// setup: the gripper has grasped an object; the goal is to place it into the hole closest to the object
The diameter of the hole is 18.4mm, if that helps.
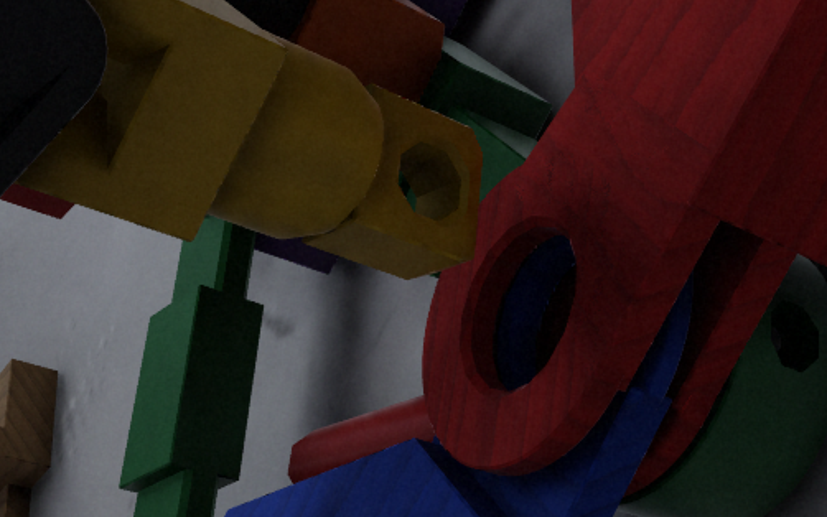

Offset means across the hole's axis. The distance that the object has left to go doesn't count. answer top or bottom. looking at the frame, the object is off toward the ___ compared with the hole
top
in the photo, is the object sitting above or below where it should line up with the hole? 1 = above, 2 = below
1
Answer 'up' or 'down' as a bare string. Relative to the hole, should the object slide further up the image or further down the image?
down
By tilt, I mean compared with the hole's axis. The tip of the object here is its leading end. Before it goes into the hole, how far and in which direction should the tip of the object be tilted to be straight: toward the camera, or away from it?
4° toward the camera
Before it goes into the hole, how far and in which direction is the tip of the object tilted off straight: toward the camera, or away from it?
4° away from the camera
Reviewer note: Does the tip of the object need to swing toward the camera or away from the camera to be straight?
The tip needs to swing 4° toward the camera.
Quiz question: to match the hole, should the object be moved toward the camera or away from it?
Toward it
